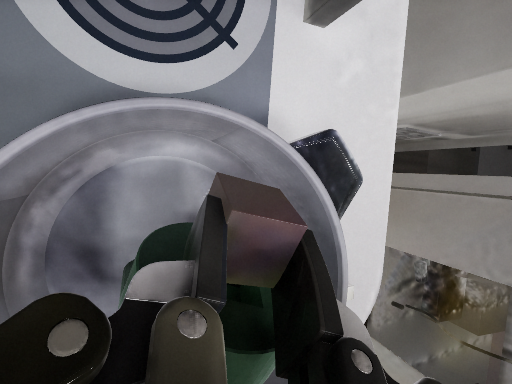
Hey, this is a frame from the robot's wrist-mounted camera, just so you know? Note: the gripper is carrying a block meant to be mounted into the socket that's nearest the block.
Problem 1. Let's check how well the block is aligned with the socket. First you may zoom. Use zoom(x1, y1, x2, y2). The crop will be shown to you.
zoom(70, 100, 300, 330)
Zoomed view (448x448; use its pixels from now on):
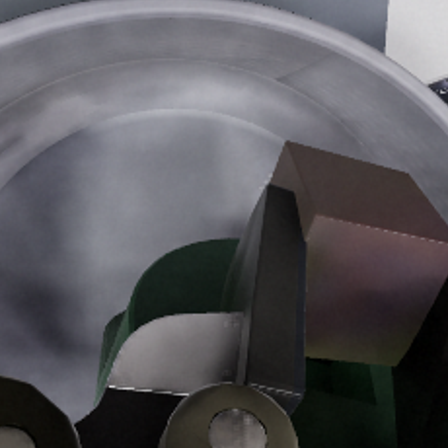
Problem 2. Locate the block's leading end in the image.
(315, 309)
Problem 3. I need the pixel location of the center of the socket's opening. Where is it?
(305, 337)
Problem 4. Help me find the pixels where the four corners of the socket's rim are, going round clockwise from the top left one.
(243, 277), (359, 313), (377, 406), (234, 368)
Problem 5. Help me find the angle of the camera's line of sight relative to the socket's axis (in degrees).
55°
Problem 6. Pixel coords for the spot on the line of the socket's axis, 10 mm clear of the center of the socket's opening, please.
(327, 295)
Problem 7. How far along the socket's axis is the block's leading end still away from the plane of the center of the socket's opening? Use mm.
7.7 mm
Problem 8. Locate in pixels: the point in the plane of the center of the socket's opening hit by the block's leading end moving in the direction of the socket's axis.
(299, 342)
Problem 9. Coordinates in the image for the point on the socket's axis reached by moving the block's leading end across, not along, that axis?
(321, 305)
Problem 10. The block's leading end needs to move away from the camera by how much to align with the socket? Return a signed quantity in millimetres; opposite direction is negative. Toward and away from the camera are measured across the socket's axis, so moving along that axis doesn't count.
2.4
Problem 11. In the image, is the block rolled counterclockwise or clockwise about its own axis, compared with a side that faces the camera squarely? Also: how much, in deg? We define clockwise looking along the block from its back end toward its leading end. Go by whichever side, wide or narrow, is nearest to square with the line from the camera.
Counterclockwise, 27°
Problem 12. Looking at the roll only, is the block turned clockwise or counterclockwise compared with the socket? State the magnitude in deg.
Counterclockwise, 10°
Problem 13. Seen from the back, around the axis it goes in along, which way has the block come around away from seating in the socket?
Counterclockwise
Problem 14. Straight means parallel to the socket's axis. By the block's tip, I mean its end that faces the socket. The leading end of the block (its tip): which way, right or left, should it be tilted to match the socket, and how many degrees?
Left, 3°
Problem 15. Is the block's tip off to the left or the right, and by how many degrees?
The right, 3°
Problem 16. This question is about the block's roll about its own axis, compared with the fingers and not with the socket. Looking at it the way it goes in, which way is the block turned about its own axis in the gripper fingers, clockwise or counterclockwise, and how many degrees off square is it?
10° counterclockwise
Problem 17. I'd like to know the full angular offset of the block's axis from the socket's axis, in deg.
3°
